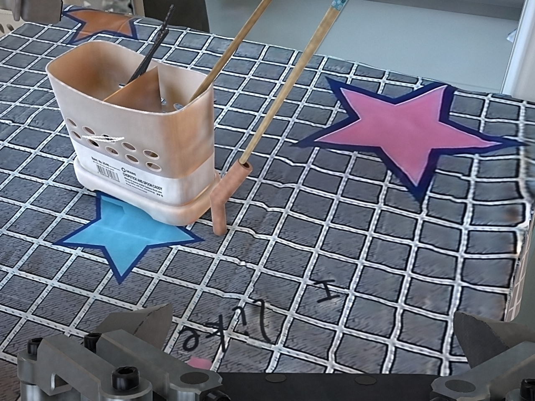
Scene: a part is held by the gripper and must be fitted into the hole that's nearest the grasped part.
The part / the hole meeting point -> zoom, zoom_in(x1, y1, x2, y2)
zoom_in(190, 100, 290, 200)
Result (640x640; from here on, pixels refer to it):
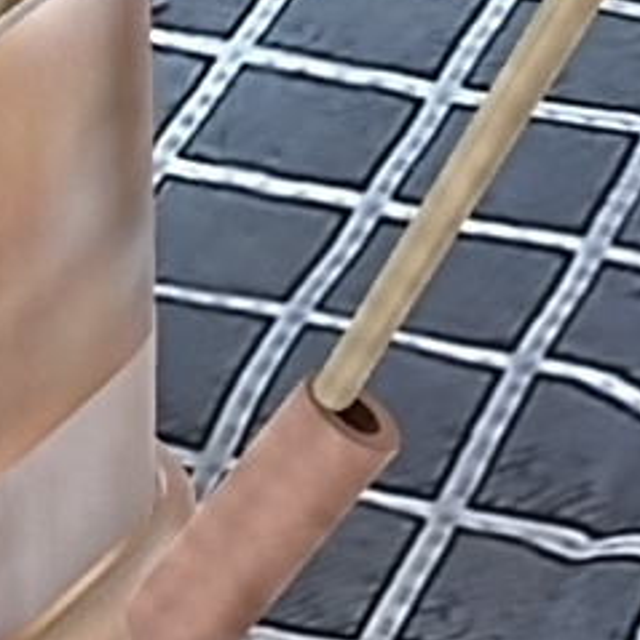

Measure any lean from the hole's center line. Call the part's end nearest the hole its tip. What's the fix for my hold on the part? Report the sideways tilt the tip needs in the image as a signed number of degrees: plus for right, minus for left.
-7°

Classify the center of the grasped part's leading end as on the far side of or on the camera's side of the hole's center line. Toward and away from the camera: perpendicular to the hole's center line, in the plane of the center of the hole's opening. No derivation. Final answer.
Camera's side

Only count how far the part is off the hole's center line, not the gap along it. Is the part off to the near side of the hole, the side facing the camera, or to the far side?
near

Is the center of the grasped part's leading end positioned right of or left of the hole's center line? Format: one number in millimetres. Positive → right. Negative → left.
-3.7

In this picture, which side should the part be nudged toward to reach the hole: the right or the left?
It should be nudged toward the right.

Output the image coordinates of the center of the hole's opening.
(352, 411)

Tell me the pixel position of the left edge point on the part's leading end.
(311, 388)

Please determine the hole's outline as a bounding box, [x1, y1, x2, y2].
[325, 388, 380, 435]

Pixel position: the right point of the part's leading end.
(346, 411)

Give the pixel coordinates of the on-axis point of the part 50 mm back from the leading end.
(501, 117)

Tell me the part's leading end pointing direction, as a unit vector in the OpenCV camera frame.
[-0.49, 0.74, 0.46]

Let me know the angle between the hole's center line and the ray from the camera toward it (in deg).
65°

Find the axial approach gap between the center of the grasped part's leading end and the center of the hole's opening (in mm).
2.8 mm

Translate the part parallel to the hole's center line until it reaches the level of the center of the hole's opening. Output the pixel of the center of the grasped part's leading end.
(317, 413)

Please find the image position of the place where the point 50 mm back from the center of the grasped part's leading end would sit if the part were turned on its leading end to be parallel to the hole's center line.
(537, 140)

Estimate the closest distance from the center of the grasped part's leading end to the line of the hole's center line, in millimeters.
8.9 mm
